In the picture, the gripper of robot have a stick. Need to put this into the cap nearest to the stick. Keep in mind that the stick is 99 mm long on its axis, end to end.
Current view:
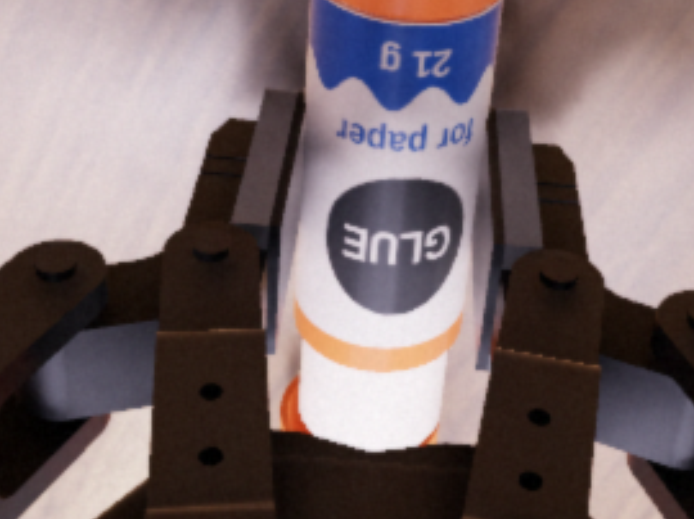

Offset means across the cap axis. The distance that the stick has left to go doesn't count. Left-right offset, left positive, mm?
-1.6 mm
